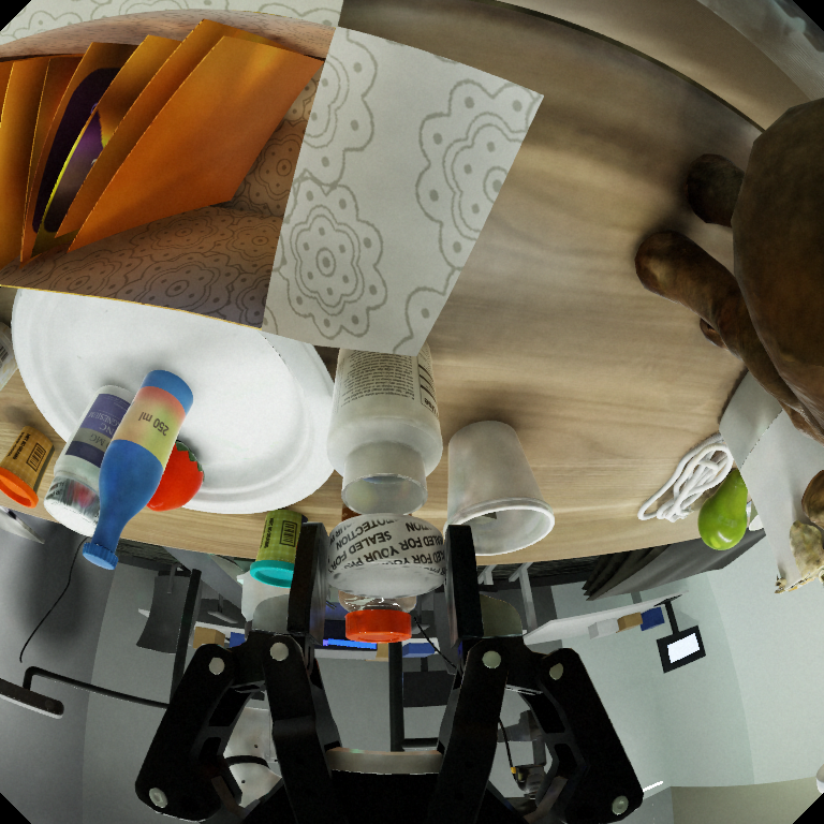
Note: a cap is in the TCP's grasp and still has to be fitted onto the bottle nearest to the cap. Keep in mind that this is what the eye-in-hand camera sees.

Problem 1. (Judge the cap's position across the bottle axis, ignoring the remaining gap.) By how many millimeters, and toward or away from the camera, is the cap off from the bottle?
2 mm away from the camera.
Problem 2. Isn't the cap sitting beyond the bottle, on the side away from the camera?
Yes
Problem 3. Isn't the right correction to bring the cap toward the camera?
Yes
